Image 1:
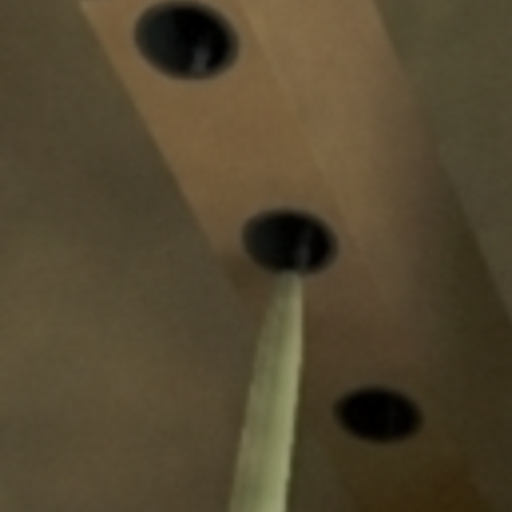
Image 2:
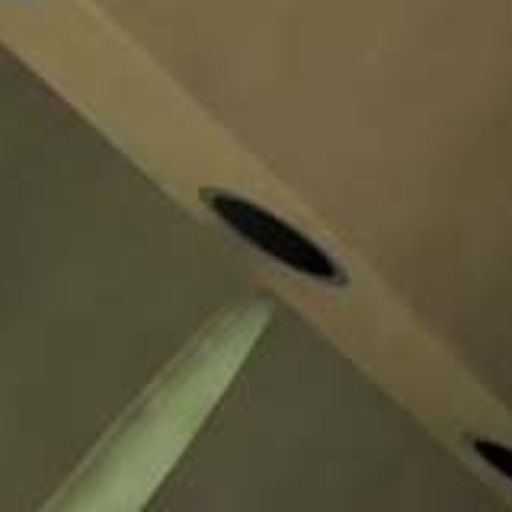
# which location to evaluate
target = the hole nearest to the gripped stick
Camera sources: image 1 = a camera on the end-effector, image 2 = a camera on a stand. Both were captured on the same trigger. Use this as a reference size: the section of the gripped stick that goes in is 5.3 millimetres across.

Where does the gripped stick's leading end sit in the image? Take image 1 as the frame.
(289, 276)
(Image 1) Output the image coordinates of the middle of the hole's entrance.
(290, 242)
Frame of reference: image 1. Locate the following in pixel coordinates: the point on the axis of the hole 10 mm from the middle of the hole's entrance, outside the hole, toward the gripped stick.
(279, 301)
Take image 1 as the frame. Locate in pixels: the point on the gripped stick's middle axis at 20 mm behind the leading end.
(277, 364)
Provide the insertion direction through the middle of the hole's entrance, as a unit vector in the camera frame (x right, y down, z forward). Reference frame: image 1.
[0.11, -0.56, 0.82]
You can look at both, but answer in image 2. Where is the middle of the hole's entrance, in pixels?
(273, 237)
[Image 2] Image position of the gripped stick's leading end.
(264, 293)
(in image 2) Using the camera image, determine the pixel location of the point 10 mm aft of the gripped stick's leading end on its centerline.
(187, 388)
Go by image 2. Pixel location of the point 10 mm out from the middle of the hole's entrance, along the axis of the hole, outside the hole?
(201, 350)
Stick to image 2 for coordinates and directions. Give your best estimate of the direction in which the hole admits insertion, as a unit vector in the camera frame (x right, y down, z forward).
[0.52, -0.82, 0.25]
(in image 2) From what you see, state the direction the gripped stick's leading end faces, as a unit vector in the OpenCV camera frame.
[0.55, -0.66, 0.51]
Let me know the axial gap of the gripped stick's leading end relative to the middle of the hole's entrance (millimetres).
3.5
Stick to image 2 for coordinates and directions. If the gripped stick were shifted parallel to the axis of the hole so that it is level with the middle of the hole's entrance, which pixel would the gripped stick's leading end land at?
(288, 254)
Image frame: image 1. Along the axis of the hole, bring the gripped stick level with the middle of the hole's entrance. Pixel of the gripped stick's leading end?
(293, 256)
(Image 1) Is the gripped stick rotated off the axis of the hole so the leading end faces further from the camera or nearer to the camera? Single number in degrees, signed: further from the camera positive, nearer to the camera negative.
17.7
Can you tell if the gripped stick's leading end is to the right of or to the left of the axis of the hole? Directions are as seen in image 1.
Right
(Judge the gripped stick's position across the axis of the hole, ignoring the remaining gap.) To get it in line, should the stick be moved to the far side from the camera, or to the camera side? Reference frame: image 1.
To the camera side, 2.5 mm.
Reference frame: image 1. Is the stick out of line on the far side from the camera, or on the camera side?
On the far side from the camera, 2.5 mm.
